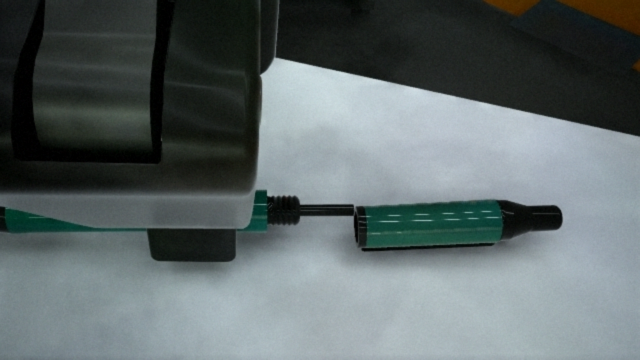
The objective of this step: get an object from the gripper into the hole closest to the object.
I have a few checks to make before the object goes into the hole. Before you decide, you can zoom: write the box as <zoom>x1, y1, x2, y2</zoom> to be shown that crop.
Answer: <zoom>260, 130, 410, 280</zoom>
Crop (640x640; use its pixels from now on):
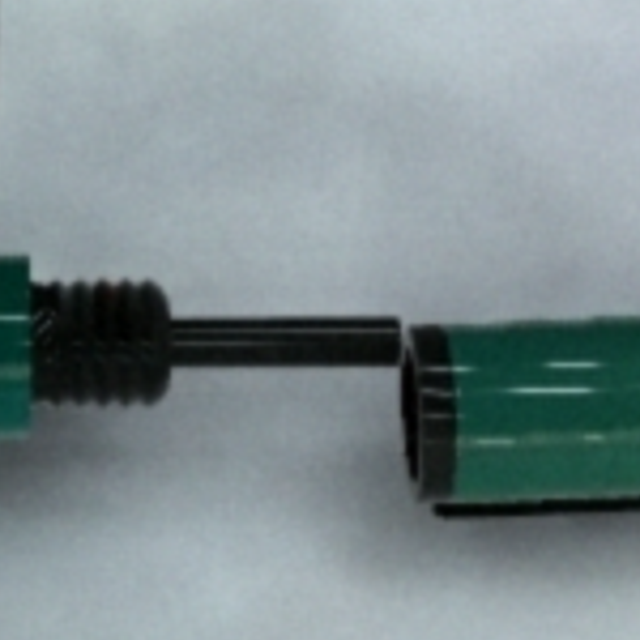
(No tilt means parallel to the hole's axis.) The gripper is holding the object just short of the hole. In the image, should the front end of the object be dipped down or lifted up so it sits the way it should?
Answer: up
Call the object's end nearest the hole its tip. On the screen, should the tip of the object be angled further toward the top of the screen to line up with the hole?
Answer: Yes
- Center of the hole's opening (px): (411, 415)
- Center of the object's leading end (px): (397, 341)
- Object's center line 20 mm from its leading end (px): (79, 344)
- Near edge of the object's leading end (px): (401, 341)
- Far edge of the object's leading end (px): (393, 342)
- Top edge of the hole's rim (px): (407, 346)
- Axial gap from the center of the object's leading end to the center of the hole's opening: 0.6 mm
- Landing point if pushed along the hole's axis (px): (407, 341)
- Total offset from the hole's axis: 4.6 mm
